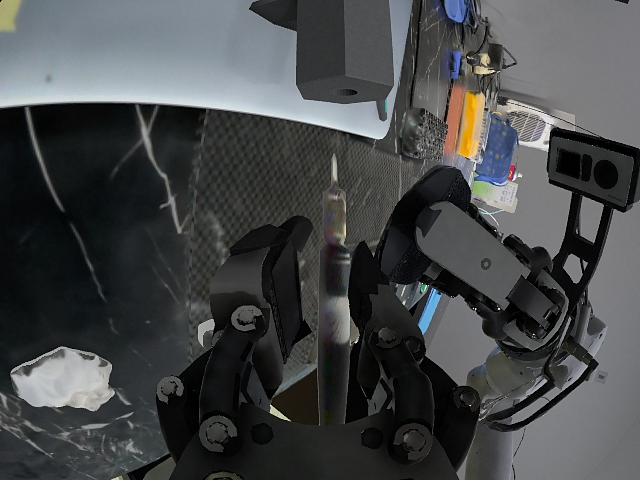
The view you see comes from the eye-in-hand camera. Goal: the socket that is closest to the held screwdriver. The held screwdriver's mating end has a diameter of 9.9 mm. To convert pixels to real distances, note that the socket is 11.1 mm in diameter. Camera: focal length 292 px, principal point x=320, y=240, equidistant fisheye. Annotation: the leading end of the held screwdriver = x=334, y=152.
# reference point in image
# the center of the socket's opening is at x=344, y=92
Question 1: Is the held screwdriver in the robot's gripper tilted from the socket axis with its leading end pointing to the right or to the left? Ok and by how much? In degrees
0.8° left

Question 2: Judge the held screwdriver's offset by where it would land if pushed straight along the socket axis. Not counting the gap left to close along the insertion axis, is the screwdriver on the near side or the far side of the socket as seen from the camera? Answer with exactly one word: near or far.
far

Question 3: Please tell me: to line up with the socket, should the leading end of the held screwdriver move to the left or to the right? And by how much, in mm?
4.9 mm right

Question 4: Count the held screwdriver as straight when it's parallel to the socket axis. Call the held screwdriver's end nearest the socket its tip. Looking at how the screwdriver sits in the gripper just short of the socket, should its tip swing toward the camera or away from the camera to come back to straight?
Its tip should swing 16.5° toward the camera.

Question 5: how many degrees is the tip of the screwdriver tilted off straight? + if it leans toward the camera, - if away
-16.5°

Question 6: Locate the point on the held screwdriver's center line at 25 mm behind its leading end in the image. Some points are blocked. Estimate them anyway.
x=334, y=206

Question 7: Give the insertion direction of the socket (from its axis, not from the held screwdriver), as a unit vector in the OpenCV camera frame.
[0.00, -0.98, -0.22]

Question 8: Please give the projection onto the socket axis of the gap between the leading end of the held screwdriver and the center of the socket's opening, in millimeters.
26.9

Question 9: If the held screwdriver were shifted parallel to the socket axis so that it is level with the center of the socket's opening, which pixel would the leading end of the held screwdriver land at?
x=333, y=95

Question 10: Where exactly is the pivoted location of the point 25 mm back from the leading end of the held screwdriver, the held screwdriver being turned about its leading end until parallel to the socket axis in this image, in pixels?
x=333, y=207

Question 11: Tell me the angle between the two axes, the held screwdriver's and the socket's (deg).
16.5
